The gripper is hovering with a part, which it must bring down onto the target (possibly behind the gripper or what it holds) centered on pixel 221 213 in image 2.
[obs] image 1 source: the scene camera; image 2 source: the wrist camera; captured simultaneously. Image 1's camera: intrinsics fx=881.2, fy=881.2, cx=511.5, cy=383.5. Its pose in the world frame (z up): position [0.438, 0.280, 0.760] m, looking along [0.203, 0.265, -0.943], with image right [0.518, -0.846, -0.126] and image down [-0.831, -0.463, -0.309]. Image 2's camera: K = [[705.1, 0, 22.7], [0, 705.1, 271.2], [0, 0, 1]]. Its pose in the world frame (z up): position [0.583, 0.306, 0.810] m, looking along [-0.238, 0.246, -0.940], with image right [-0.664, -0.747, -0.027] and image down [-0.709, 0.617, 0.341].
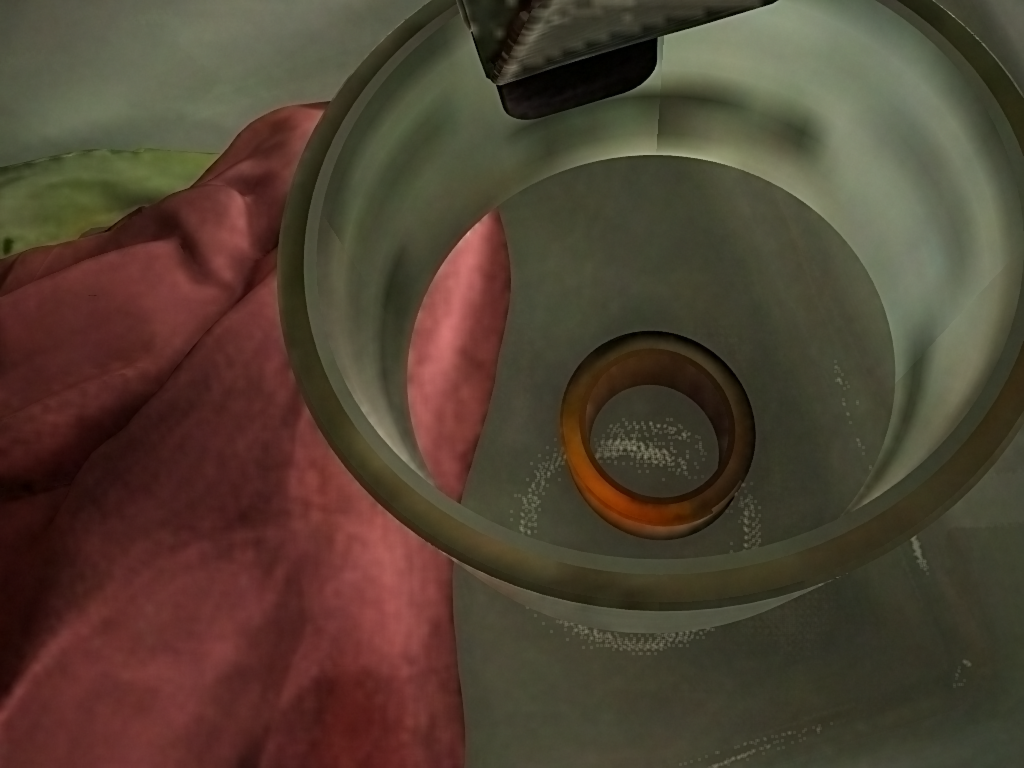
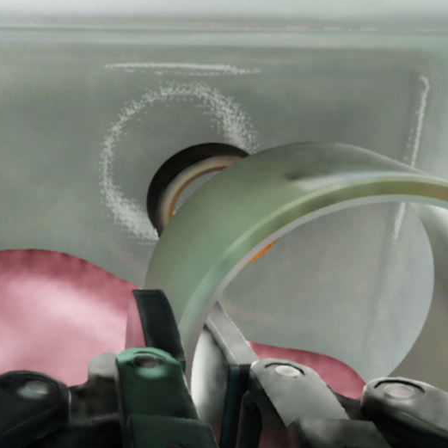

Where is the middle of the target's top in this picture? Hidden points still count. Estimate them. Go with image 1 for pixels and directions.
(657, 423)
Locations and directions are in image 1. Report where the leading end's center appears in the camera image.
(643, 358)
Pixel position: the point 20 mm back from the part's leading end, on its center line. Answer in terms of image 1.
(646, 309)
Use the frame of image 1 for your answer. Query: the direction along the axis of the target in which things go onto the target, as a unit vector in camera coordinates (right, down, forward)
[0.13, 0.31, 0.94]
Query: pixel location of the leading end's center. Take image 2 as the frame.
(294, 298)
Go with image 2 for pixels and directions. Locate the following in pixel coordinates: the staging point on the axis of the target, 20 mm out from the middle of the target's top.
(235, 229)
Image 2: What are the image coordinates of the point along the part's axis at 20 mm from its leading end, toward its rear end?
(321, 327)
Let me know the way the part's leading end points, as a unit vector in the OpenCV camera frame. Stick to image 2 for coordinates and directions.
[0.03, -0.33, 0.94]
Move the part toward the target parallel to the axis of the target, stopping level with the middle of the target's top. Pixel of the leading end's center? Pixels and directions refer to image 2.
(234, 230)
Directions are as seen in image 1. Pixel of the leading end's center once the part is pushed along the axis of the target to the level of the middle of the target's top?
(639, 454)
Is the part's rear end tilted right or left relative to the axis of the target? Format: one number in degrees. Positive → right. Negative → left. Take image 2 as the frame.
0
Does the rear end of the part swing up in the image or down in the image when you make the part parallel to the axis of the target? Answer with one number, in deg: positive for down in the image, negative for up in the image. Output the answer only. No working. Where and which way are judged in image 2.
1
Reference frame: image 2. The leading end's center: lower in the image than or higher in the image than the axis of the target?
lower
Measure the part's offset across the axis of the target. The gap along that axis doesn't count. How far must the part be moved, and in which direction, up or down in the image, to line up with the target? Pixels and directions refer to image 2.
6 mm up
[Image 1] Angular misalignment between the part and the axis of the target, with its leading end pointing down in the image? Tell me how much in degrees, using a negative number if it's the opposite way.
0
